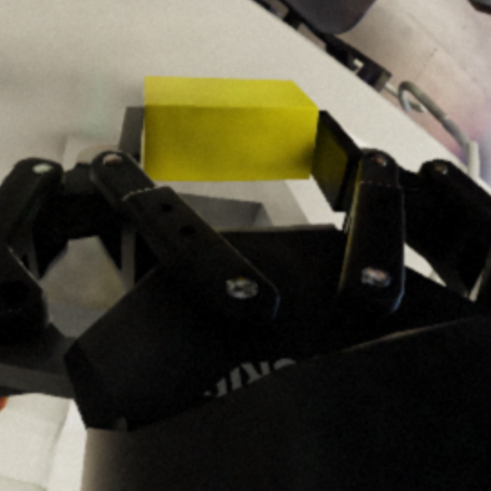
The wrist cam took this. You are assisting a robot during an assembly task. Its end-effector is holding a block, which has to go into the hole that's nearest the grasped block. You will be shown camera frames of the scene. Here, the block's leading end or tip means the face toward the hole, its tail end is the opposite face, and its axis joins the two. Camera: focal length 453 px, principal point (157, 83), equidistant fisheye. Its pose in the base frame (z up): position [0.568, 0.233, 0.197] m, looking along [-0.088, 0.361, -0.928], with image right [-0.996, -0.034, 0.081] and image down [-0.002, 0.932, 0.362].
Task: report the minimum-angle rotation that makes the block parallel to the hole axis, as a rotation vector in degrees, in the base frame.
[-2, 0, -11]
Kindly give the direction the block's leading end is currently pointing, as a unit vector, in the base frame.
[0.00, 1.00, 0.03]
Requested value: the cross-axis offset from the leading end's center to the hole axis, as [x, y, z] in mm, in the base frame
[0.1, 0.0, 0.0]
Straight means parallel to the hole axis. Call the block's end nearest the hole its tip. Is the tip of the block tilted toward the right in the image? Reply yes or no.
yes
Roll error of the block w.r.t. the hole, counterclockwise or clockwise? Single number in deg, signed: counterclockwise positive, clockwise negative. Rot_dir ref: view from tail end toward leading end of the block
-4.0
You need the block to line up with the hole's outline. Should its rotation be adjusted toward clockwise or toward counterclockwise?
It should be adjusted toward counterclockwise.
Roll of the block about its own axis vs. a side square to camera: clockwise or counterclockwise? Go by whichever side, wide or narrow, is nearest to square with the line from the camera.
counterclockwise
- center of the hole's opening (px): (204, 216)
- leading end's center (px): (223, 162)
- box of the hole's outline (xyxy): [127, 185, 283, 246]
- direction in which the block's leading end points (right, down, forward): [-0.04, 0.94, 0.33]
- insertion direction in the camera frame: [-0.22, 0.91, 0.34]
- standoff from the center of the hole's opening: 26.2 mm
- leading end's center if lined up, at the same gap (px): (222, 162)
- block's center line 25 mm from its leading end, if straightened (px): (242, 103)
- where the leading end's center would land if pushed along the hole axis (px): (204, 216)
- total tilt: 10.9°
